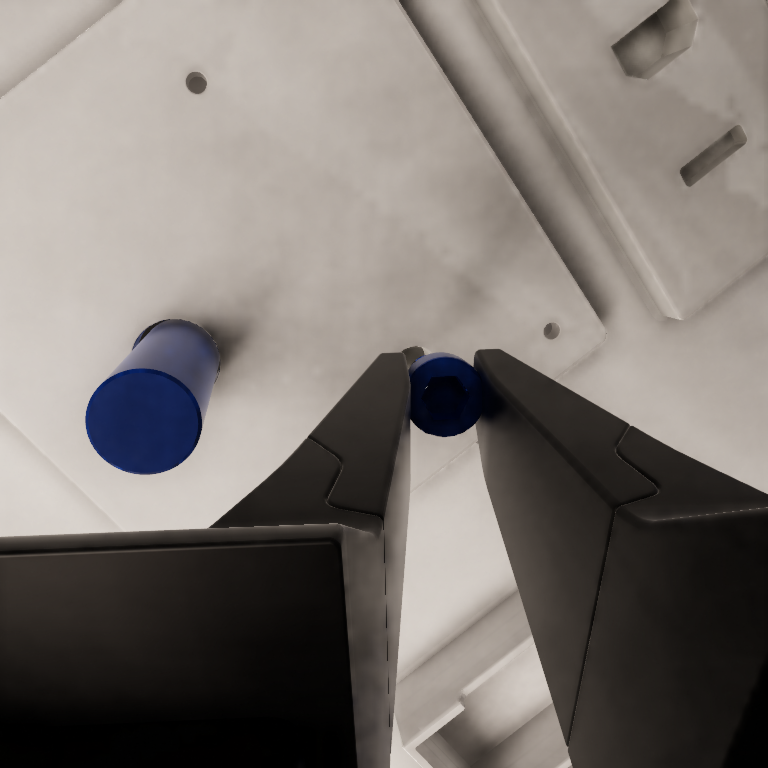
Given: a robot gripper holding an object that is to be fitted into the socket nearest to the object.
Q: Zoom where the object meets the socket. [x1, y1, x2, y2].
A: [370, 290, 520, 440]
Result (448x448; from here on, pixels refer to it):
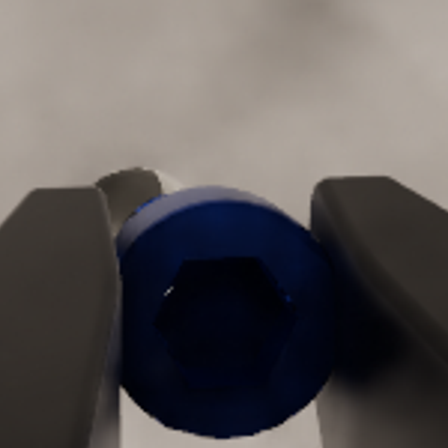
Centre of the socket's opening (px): (134,229)
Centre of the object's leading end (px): (176,253)
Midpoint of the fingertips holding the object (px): (184,272)
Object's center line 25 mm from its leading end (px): (218,311)
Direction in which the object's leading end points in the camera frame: [-0.02, -0.14, 0.99]
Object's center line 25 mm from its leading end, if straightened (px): (291,361)
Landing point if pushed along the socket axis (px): (126,207)

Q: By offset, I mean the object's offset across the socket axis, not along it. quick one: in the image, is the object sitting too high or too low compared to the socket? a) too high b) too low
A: a

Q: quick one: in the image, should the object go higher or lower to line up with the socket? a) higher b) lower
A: b

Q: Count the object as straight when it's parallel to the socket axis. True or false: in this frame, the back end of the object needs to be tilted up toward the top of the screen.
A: False

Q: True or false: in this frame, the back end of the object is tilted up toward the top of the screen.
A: True

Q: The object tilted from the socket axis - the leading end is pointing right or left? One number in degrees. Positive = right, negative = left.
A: +9

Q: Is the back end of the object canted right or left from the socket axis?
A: Left
